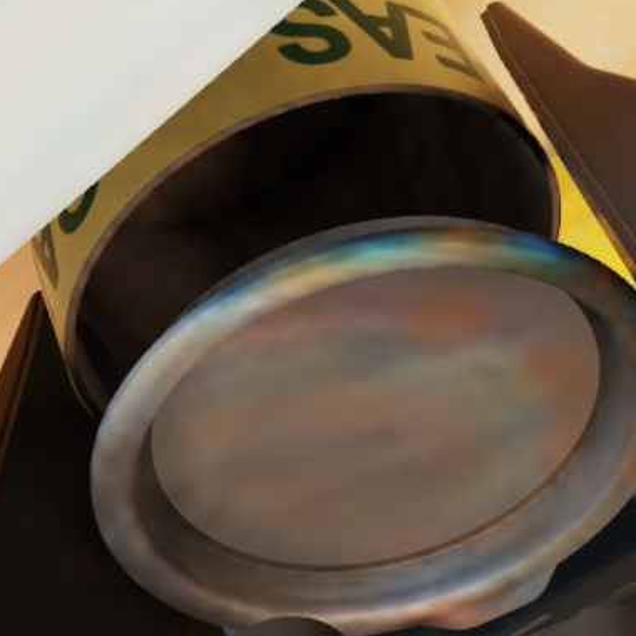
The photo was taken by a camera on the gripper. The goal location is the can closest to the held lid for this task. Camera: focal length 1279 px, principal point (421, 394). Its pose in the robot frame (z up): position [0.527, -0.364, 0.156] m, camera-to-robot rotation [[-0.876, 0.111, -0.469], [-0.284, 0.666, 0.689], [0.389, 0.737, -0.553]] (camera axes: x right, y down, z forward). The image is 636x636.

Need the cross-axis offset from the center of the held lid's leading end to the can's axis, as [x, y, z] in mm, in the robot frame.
[0.5, -1.6, 0.0]
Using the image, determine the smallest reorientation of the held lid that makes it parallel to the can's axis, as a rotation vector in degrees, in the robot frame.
[-3, -10, 0]
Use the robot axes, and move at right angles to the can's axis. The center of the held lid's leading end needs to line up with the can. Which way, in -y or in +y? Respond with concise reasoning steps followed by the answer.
Move right ≈ 0.5 mm, along [-0.85, -0.53, 0.00]
Move away from the camera ≈ -1.6 mm, along [-0.53, 0.85, 0.00]
y: 0.5 × -0.53 + -1.6 × 0.85 = -1.6 mm
Answer: -y
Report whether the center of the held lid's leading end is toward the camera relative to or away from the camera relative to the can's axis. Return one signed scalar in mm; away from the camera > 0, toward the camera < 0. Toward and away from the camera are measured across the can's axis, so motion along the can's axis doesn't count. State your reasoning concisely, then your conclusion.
Leading end at (379, 413), can at (327, 300)
Gap along the axis ≈ 17.5 mm
Pushed straight in, it lands at (327, 309)
Its miss has a component of 8.2 px away from the camera
Scale that way ≈ 5.06 px/mm
Offset = 8.2 / 5.06 = 1.6 mm
Answer: +1.6
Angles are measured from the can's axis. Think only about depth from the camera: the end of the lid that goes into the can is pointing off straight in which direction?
Away from the camera
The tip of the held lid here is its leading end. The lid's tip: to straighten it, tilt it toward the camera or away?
Toward, by 8°.
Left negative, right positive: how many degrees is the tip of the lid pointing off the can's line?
7°
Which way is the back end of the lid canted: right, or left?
It's canted left.
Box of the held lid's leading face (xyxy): [125, 214, 615, 567]
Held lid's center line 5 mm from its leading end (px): (388, 444)
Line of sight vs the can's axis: 51°
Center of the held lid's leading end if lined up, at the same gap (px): (379, 404)
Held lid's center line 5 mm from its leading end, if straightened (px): (395, 445)
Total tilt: 11°
